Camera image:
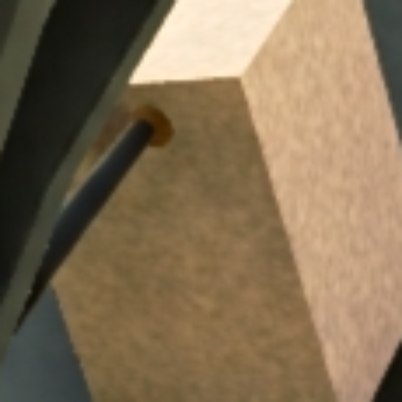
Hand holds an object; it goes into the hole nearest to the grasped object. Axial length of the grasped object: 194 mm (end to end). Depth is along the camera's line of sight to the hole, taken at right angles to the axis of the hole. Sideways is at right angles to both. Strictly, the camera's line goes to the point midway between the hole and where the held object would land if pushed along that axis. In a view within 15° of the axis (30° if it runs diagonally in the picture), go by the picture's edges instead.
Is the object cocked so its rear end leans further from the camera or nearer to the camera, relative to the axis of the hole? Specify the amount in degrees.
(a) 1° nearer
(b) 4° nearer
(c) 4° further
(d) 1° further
b

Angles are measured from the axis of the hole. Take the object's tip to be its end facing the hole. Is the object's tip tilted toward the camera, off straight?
No.
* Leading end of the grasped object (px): [142, 130]
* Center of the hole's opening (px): [150, 127]
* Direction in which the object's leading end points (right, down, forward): [0.42, -0.47, 0.77]

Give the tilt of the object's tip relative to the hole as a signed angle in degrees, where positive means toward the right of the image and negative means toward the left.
+2°

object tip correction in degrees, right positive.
-2
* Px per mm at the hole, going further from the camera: 6.0
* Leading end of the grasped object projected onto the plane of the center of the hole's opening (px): [146, 125]
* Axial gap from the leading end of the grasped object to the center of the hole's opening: 1 mm
